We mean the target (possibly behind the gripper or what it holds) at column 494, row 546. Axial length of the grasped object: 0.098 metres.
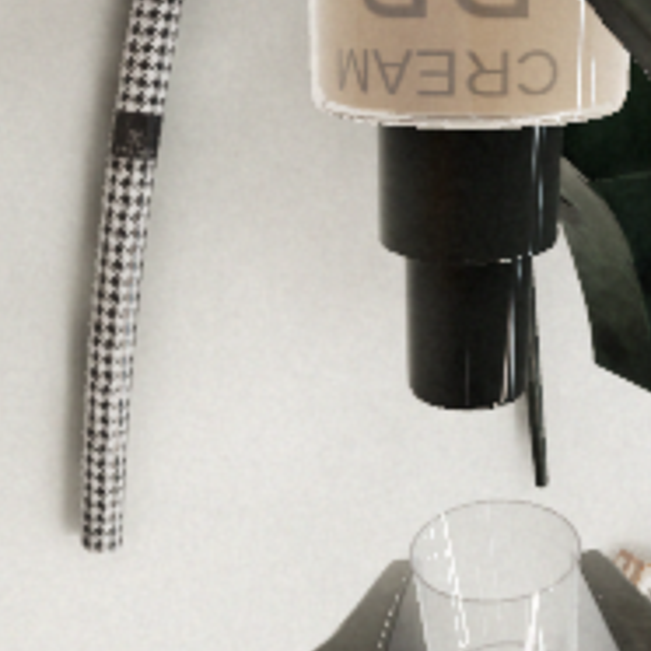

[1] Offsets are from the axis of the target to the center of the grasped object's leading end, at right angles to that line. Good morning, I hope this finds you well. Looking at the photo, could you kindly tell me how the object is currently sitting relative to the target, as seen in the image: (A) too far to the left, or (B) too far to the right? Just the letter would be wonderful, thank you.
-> A

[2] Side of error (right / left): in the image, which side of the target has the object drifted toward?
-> Left

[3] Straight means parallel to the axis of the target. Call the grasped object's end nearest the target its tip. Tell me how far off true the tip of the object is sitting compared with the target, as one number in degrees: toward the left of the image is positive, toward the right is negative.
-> 4°

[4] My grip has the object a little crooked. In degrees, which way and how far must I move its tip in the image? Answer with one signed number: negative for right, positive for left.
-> -4°

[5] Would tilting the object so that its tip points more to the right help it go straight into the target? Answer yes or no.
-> yes

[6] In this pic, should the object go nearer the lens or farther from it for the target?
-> Nearer

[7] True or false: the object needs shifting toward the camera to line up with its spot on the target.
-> True

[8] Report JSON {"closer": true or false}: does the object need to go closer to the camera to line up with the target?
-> {"closer": true}

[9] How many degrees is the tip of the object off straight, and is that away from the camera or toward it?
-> 2°, toward the camera
